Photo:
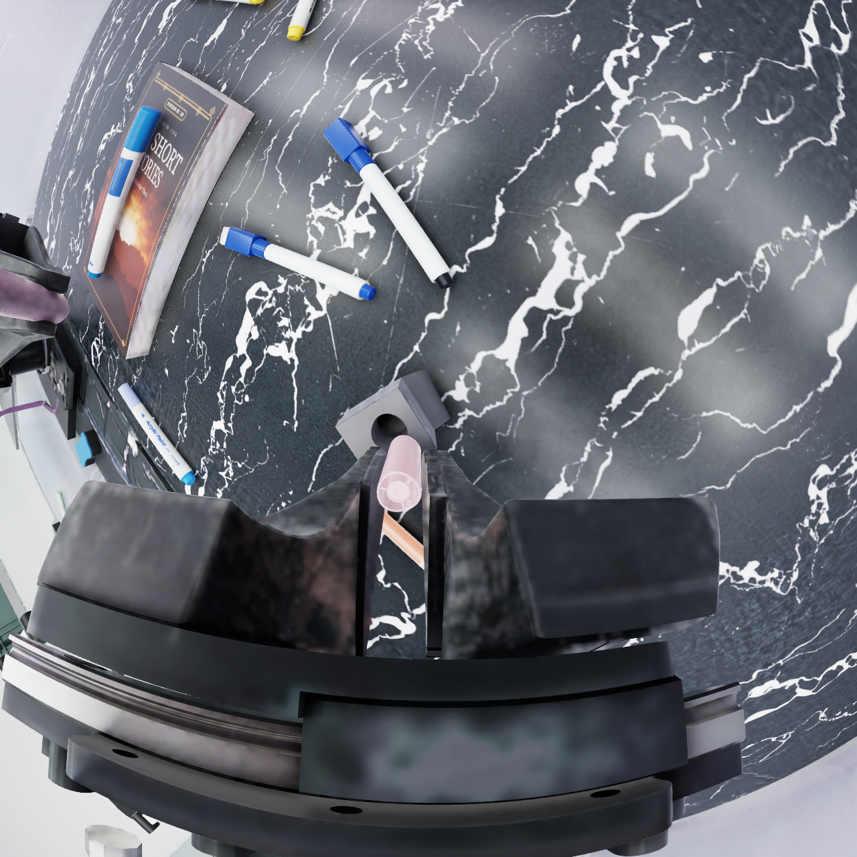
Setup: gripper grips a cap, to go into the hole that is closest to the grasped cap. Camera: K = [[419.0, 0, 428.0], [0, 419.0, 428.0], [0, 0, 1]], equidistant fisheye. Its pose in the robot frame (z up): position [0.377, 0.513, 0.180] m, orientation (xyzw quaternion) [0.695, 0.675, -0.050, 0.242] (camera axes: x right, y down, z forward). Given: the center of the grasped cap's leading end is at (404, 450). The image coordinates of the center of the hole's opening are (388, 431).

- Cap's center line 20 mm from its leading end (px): (401, 469)
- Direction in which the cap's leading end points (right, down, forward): [-0.01, -0.26, 0.97]
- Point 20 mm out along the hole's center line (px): (384, 448)
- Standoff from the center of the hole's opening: 2.5 mm
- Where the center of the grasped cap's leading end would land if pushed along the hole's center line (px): (404, 448)
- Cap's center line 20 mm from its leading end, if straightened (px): (402, 469)
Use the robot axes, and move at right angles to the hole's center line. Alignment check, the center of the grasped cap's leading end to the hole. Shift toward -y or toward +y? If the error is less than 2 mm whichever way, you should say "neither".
-y
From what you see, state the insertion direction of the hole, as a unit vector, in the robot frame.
[0.00, -0.42, -0.91]
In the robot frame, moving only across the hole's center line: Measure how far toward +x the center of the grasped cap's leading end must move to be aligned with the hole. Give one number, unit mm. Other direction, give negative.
-6.9
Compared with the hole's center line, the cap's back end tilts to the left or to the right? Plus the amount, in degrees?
1 degree left
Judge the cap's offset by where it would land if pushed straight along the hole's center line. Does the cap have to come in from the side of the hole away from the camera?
Yes
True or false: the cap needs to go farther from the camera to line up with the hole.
False
